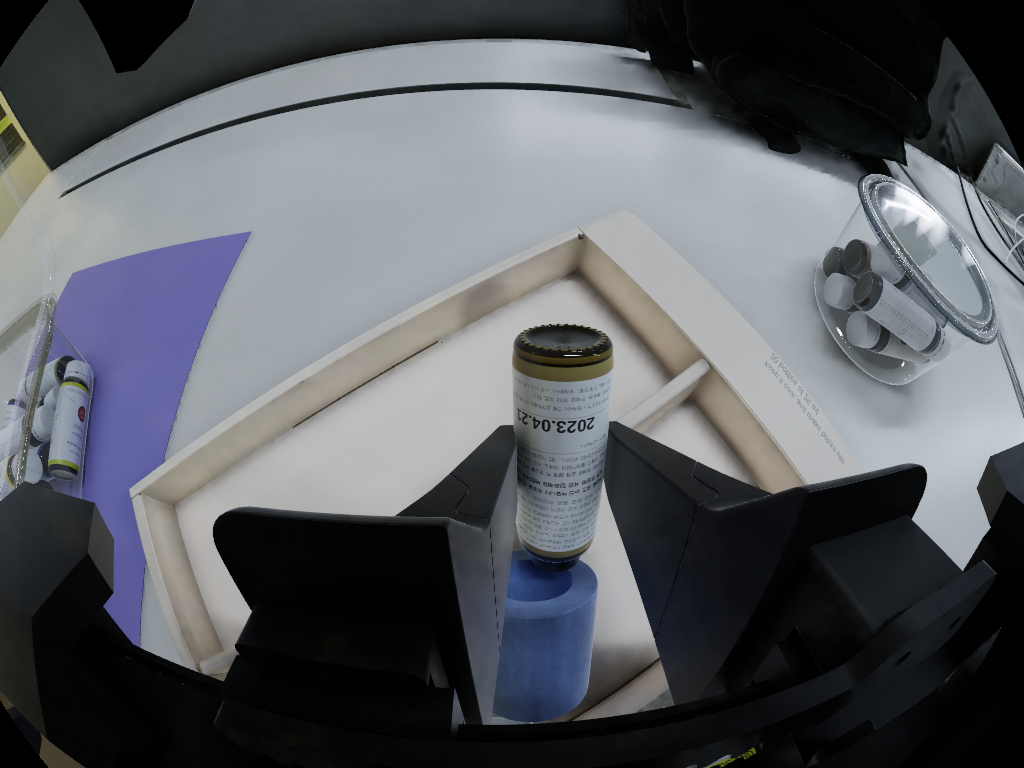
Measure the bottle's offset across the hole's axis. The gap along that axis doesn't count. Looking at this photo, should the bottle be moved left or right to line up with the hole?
It should be moved left.

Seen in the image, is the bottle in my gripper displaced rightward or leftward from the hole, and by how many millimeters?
Rightward, 7.1 mm

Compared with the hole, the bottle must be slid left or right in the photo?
Left

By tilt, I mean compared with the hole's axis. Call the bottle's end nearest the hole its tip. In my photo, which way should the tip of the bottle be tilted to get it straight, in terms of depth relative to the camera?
Toward the camera

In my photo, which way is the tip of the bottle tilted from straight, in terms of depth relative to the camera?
Away from the camera

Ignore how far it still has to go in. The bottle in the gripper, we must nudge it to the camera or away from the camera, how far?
To the camera, 10.8 mm.
